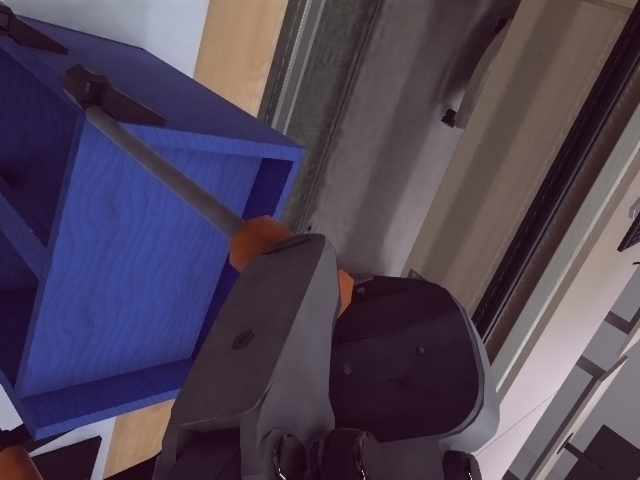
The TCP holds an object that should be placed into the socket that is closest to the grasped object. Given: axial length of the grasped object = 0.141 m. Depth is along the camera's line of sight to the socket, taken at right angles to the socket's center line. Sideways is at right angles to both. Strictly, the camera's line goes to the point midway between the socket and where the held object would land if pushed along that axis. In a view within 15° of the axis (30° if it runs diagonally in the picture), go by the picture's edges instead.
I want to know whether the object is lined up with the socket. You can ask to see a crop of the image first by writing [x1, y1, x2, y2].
[40, 40, 150, 150]
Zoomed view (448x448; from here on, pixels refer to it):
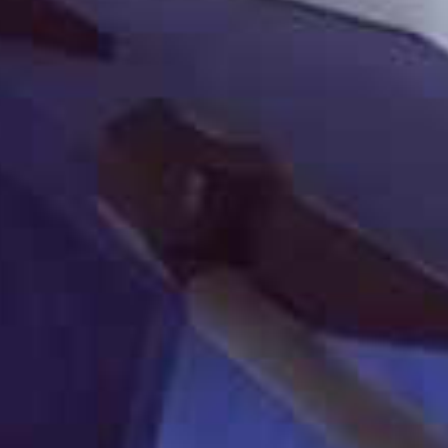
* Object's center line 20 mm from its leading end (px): [285, 356]
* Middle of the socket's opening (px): [222, 218]
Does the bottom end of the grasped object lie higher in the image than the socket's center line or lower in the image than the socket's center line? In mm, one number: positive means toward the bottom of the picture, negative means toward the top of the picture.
6
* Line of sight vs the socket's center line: 32°
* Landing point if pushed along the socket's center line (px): [190, 280]
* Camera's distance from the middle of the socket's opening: 23.4 cm
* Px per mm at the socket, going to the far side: 10.2
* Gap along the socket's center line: 2 mm
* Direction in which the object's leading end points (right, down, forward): [-0.63, -0.44, 0.64]
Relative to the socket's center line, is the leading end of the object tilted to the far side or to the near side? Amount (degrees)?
7° to the far side
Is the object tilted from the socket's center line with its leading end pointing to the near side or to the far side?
Far side
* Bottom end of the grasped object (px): [202, 289]
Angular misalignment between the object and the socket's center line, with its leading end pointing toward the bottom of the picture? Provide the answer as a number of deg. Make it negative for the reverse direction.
0
